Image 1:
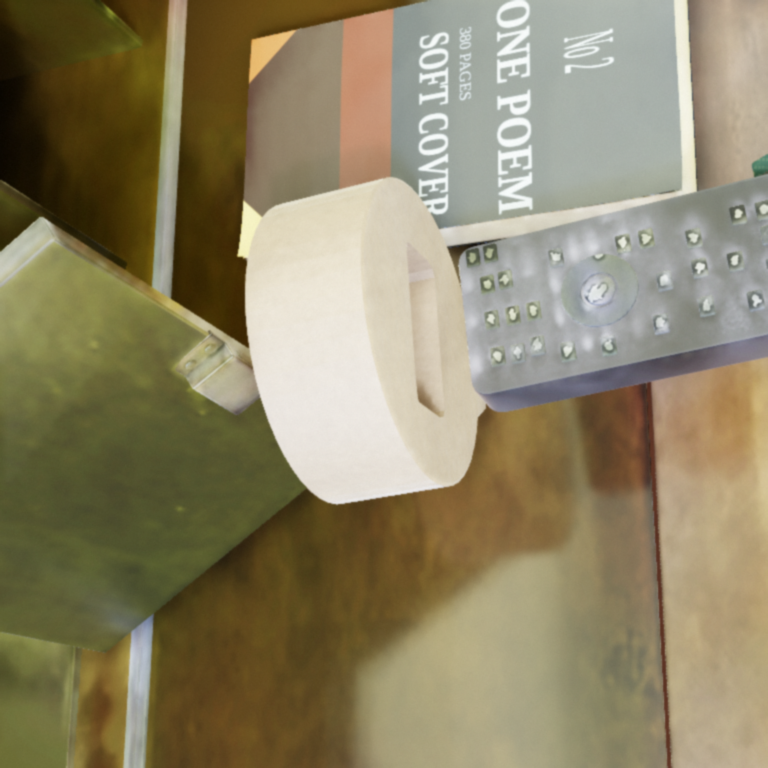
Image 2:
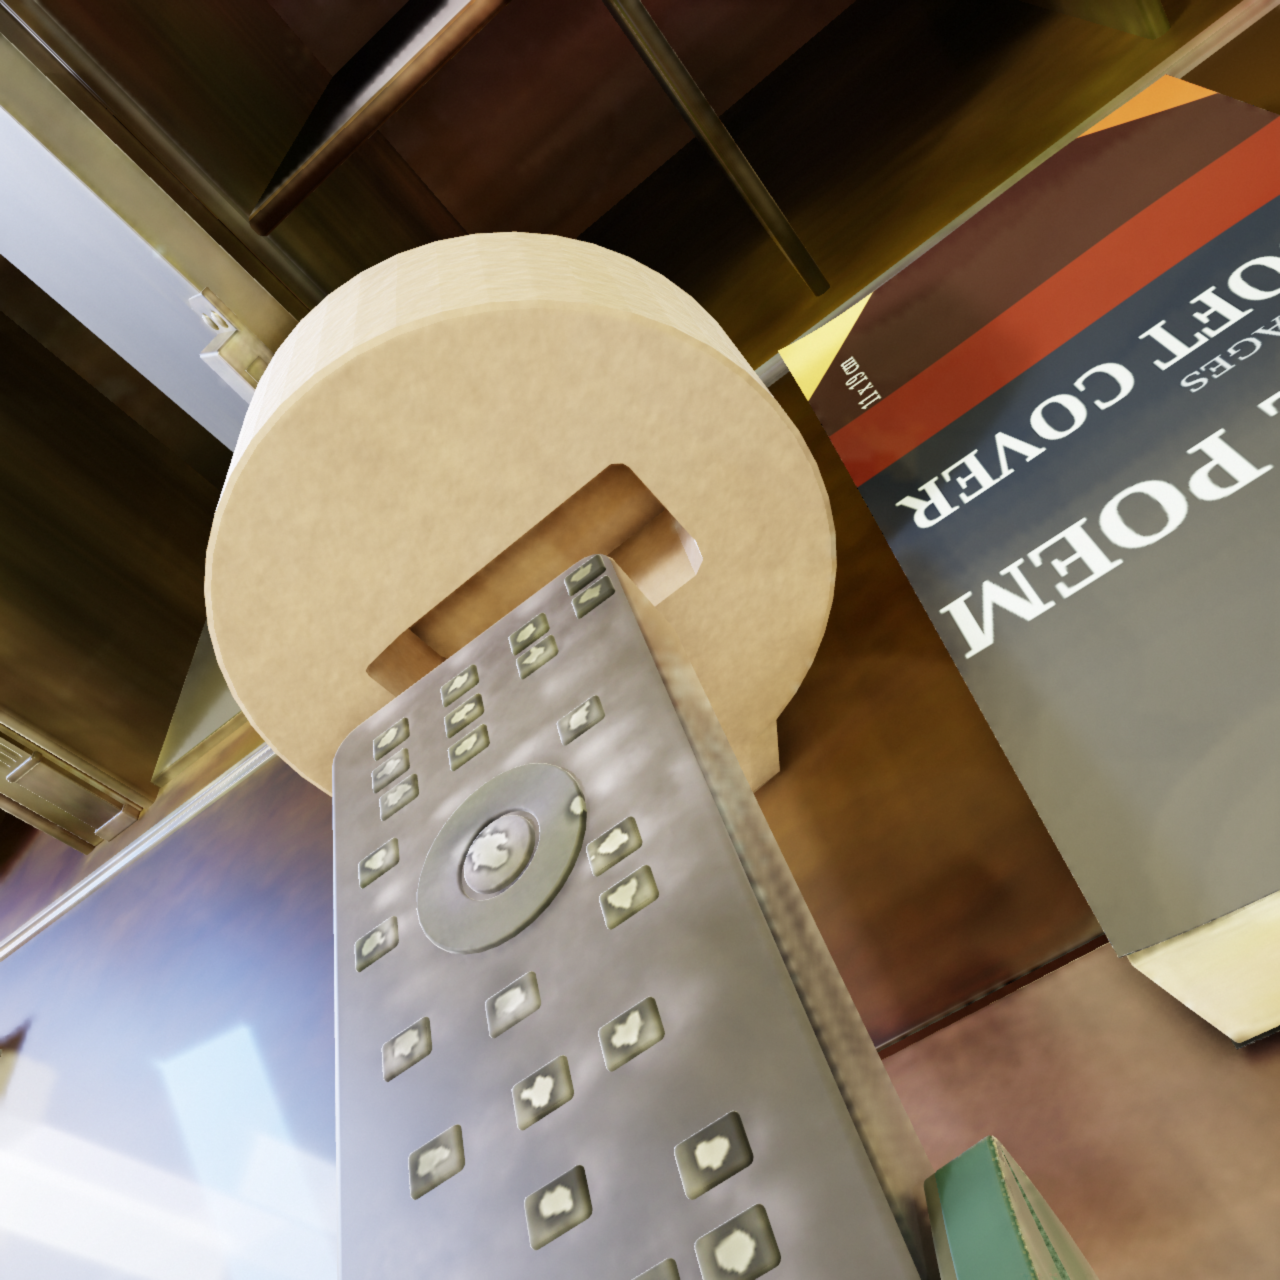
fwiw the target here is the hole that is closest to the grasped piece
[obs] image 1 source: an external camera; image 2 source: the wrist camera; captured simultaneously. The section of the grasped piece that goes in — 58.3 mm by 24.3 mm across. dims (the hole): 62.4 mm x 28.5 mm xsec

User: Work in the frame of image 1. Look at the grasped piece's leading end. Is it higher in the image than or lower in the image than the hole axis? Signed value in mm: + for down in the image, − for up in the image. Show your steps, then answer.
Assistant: Leading end at [473, 333], hole at [425, 331]
Gap along the axis ≈ 19.5 mm
Pushed straight in, it lands at [422, 343]
Its miss has a component of 12.0 px down in the image
Scale that way ≈ 2.72 px/mm
Offset = 12.0 / 2.72 = 4.4 mm
Final answer: +4.4
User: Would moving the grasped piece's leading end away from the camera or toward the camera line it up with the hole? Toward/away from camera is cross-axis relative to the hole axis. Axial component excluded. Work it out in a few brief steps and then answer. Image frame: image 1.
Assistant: Image 1: leading end at [473, 333], hole at [425, 331]
Image 2: leading end at [504, 683], hole at [536, 614]
Let g be the gap along the axis, d the offset away from image 1's camera, and s the offset downward in image 1
s ≈ 4.4 mm
In image 1 it looks 16.6 mm out along the axis: 0.95 g + 0.32 d = 16.6
In image 2 it looks -7.5 mm across the axis (right is positive): 0.81 d - 0.59 s = -7.5
Solving: g = 19.5 mm, d = -6.1 mm
Final answer: away
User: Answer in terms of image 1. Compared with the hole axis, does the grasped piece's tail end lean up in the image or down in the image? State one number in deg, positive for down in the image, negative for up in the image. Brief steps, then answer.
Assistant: Leading end at [473, 333]
50 mm back along its center line: [609, 302]
If it were straight, that would be at [608, 306]
The difference has a component of 3.4 px up in the image
At about 2.87 px/mm, that's 3.4 / 2.87 = 1.2 mm
Its tail end leans asin(1.2 / 50) = 1° that way, so its leading end points down in the image
Final answer: -1
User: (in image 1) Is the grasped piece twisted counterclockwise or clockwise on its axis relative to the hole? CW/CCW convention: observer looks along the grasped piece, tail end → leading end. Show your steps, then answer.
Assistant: Across its leading end, its midline runs from [465, 267] to [481, 402]
Matched to the hole, that would run from [464, 265] to [482, 404]
So it's rolled about 3° clockwise
Final answer: clockwise
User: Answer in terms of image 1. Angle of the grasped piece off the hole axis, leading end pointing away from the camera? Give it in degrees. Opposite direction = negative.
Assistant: -3
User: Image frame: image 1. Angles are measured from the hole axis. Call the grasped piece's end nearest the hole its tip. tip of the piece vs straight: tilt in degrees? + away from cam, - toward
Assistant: -3°
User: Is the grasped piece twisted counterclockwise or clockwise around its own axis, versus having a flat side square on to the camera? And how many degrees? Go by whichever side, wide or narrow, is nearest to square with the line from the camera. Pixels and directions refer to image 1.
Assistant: clockwise, 25°
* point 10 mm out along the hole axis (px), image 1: [451, 325]
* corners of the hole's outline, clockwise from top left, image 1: [406, 239], [433, 267], [445, 421], [417, 400]
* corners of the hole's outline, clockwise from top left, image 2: [358, 668], [619, 456], [713, 561], [465, 751]
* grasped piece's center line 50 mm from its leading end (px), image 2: [554, 900]
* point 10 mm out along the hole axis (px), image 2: [542, 644]
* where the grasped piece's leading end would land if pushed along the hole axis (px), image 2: [496, 621]
